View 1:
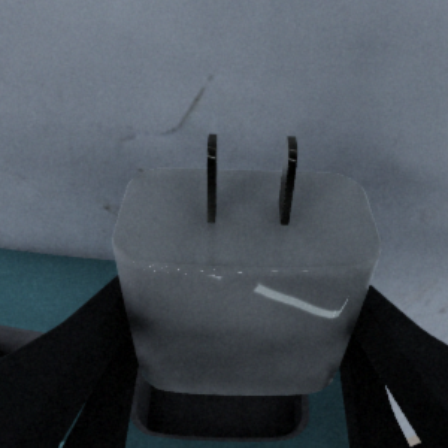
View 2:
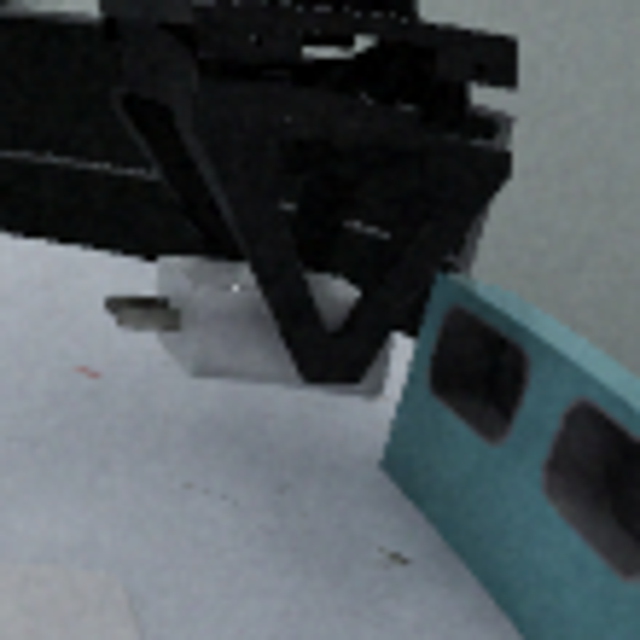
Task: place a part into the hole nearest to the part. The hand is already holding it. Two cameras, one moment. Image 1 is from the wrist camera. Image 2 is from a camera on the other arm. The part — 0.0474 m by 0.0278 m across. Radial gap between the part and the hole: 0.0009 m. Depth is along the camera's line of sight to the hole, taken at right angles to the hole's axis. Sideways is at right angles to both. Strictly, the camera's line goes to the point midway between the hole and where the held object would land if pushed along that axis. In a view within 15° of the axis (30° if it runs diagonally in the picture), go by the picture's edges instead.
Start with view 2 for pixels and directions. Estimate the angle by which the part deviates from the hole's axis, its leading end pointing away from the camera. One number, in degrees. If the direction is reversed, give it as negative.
-3
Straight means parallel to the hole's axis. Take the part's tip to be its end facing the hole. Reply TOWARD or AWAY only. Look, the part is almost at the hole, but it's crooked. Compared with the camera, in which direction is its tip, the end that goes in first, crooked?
TOWARD
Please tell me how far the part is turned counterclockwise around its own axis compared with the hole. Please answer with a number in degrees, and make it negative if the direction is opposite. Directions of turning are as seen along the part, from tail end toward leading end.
1
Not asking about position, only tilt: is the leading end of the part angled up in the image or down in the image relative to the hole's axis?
Up
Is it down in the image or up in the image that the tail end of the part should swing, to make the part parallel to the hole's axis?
Up
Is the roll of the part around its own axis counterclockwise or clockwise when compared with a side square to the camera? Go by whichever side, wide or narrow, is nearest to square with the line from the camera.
Clockwise
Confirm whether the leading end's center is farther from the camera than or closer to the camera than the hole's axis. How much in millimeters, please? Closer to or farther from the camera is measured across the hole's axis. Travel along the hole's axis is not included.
5.3 mm farther
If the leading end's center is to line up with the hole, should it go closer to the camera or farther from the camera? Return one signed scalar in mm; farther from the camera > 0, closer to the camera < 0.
-5.3
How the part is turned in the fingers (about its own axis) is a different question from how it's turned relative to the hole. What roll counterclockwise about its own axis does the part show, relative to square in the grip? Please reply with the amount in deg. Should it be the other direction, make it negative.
0
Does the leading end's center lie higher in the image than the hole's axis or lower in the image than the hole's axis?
Higher
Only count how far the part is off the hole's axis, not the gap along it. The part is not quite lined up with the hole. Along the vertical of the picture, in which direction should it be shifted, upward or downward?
Downward
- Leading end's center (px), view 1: (238, 351)
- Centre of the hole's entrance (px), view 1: (219, 393)
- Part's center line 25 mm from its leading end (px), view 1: (242, 292)
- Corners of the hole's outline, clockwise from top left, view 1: (145, 348), (298, 352), (303, 437), (133, 431)
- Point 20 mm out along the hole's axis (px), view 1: (217, 367)
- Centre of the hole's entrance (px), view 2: (474, 372)
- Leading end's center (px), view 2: (360, 337)
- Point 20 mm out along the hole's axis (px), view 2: (406, 353)
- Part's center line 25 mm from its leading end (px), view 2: (266, 323)
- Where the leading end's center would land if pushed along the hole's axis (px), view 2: (466, 365)
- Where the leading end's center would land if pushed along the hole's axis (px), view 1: (237, 393)
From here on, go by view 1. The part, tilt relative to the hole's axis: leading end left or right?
Left
